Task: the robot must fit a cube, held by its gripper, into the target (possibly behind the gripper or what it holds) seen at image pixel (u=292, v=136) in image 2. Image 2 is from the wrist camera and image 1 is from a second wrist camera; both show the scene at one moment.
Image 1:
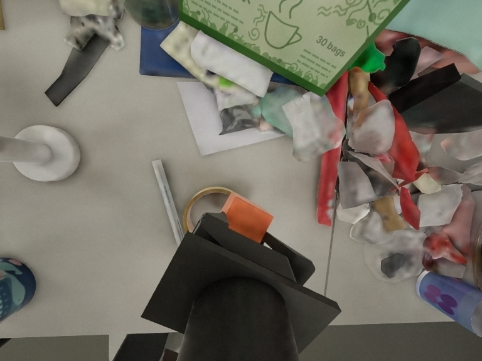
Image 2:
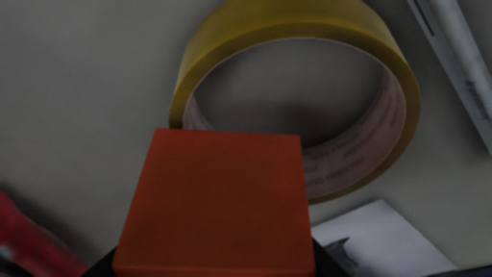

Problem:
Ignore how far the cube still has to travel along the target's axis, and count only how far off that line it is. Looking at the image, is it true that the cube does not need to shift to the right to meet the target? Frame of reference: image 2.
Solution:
No
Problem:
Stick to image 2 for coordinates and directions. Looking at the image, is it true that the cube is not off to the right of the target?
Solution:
Yes
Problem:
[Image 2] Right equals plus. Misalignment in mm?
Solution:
-24.8 mm
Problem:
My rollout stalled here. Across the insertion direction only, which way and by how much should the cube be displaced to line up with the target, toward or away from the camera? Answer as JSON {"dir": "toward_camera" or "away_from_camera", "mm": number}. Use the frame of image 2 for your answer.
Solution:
{"dir": "toward_camera", "mm": 16.4}
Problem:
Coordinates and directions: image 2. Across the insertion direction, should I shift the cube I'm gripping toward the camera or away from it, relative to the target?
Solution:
I should shift it toward the camera.
